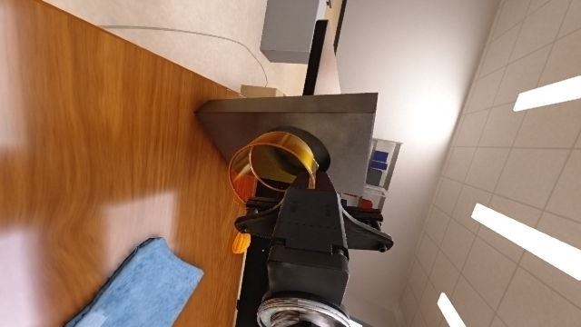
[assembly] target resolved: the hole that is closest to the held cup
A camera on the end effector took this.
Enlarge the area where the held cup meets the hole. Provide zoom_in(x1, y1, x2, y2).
zoom_in(220, 70, 380, 230)
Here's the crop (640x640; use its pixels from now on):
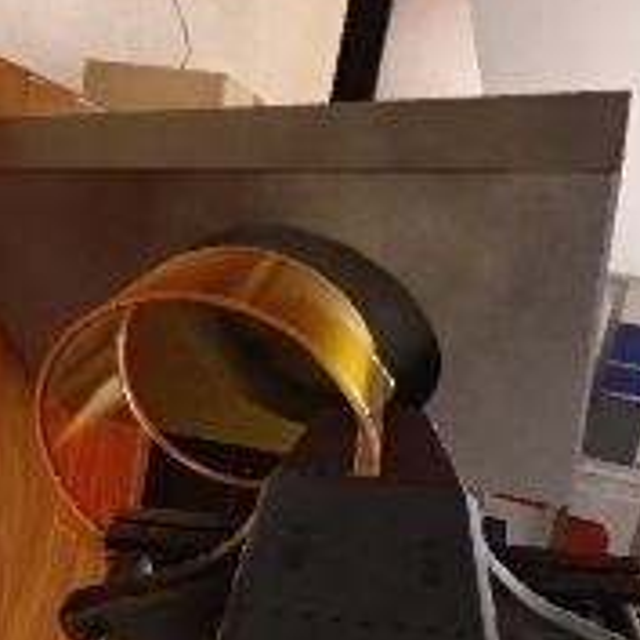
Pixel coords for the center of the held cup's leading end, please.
(245, 376)
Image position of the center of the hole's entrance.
(299, 341)
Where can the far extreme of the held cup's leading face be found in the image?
(200, 468)
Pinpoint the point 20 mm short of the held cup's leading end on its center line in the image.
(225, 414)
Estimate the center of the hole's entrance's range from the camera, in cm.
20.7 cm
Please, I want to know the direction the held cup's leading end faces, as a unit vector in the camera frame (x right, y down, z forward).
[0.22, -0.49, 0.85]
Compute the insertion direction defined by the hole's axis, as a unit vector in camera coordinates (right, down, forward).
[0.36, -0.73, 0.58]
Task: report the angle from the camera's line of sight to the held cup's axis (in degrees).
34
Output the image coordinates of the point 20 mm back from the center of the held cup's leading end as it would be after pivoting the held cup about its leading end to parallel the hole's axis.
(216, 431)
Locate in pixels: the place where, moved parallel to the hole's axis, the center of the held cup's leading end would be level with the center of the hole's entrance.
(272, 325)
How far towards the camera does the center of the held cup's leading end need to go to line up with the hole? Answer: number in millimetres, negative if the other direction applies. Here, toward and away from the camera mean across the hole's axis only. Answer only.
-1
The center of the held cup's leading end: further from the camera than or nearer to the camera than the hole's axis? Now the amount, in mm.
1 mm nearer
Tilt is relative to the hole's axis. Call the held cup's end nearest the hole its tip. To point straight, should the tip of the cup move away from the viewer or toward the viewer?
toward
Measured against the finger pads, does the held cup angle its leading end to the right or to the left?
Right
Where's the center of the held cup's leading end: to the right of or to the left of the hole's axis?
Left
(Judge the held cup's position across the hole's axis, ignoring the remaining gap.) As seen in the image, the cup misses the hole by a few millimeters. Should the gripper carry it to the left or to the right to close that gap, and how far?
To the right, 10 mm
